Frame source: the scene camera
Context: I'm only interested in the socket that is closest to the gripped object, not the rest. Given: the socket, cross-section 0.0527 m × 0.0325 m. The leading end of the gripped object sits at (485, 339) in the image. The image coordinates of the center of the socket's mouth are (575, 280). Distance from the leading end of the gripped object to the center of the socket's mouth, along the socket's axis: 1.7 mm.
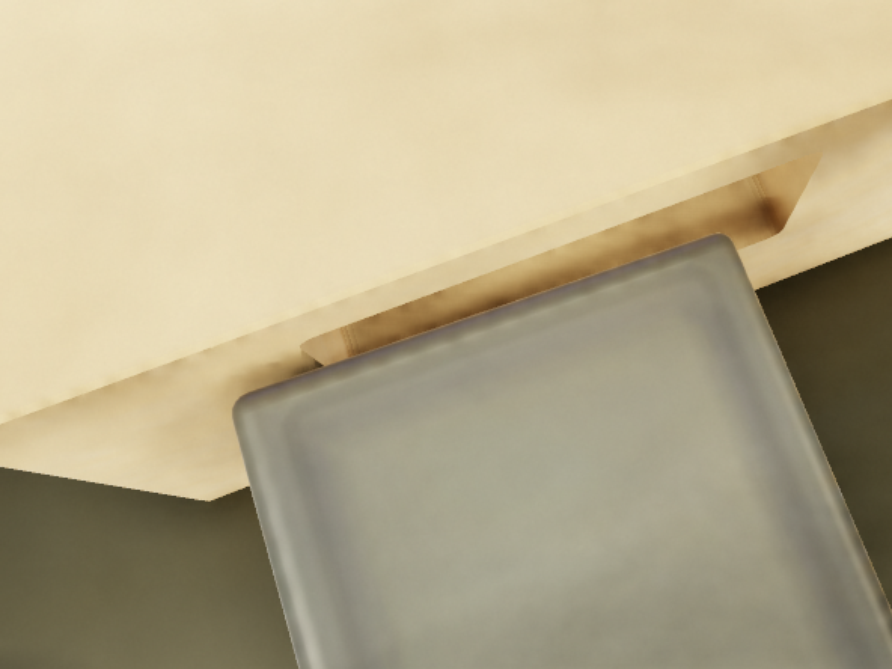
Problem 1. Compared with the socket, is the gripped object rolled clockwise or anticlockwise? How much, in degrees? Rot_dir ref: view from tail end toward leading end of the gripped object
9 deg clockwise
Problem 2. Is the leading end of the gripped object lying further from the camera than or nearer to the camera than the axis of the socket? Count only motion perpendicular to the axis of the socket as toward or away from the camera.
further
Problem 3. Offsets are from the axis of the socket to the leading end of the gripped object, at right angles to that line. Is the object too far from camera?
Yes
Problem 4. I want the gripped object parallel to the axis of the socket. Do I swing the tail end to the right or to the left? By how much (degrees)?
0 deg
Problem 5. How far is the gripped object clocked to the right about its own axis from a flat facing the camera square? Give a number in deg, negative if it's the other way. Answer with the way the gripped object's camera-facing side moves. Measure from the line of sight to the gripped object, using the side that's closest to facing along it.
8
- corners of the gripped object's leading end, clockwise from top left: (224, 395), (730, 223), (671, 300), (260, 446)
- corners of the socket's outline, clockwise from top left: (294, 344), (826, 147), (780, 233), (361, 392)
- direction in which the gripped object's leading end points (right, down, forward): [-0.37, -0.87, 0.32]
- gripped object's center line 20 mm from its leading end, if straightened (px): (548, 524)
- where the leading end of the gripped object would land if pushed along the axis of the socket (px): (480, 324)
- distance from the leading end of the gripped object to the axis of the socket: 11.6 mm
